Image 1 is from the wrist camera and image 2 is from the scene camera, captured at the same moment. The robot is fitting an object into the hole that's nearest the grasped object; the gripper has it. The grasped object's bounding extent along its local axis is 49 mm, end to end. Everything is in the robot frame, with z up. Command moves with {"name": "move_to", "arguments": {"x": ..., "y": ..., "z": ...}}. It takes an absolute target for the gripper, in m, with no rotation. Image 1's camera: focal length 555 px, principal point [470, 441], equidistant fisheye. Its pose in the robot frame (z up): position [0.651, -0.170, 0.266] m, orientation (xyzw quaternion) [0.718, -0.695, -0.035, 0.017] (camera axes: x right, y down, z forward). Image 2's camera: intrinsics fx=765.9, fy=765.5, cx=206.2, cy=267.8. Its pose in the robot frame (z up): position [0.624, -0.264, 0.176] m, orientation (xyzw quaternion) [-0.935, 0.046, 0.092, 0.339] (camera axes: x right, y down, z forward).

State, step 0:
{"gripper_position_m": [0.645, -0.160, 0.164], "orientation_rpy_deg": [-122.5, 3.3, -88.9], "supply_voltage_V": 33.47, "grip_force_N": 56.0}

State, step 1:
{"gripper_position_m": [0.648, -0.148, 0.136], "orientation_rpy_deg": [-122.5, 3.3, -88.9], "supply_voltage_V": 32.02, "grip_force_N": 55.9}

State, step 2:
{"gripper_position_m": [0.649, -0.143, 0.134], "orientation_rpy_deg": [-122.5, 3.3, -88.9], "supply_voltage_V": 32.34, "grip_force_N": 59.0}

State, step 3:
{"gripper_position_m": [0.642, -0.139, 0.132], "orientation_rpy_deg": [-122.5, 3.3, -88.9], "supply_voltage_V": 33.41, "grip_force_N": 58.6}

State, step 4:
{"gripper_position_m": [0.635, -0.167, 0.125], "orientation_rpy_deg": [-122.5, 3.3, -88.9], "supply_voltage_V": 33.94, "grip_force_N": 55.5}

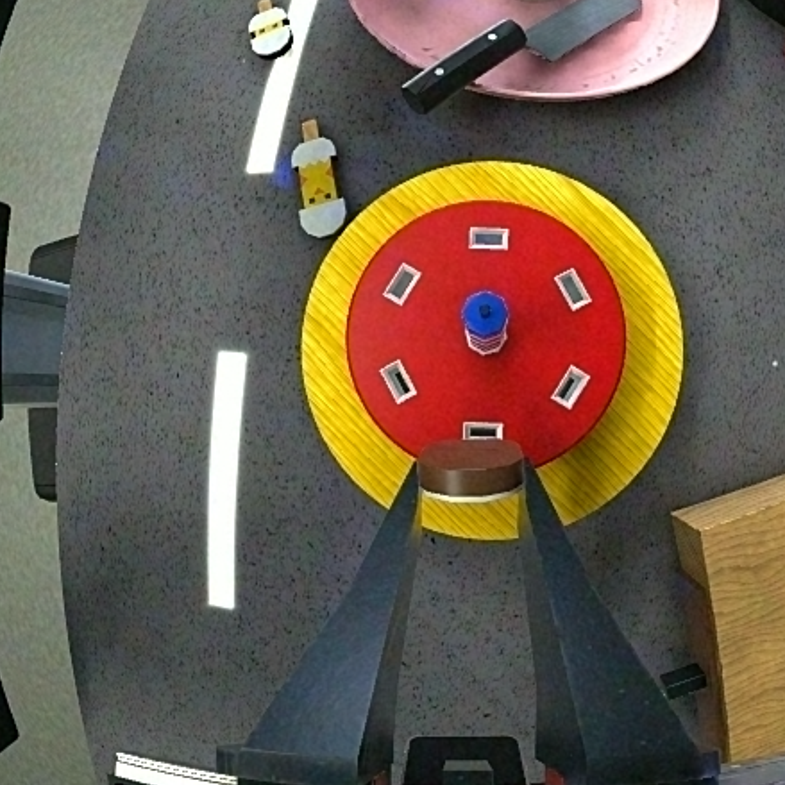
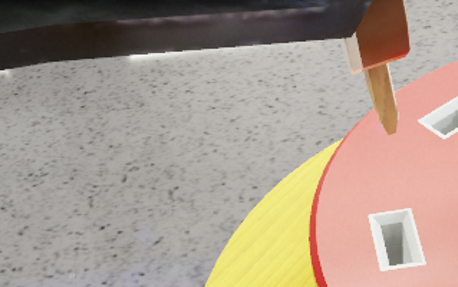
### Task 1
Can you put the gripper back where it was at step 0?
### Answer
{"name": "move_to", "arguments": {"x": 0.645, "y": -0.160, "z": 0.164}}
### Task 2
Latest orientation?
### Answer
[-122.5, 3.3, -88.9]
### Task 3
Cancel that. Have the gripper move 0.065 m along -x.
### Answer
{"name": "move_to", "arguments": {"x": 0.570, "y": -0.167, "z": 0.125}}
